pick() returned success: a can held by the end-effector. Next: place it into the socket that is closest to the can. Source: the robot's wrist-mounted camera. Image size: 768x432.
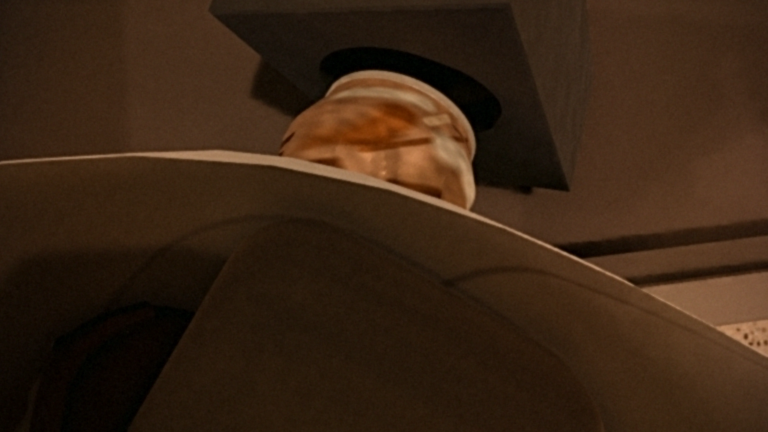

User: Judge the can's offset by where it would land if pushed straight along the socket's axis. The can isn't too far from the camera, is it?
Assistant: No, it isn't.

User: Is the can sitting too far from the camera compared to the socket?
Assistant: No

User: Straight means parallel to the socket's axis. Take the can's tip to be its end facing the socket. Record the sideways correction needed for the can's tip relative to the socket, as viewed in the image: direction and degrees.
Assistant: Left, 7°

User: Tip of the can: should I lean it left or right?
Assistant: Left.

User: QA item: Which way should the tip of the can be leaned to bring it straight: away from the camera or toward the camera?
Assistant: The tip should be leaned 19° toward the camera.
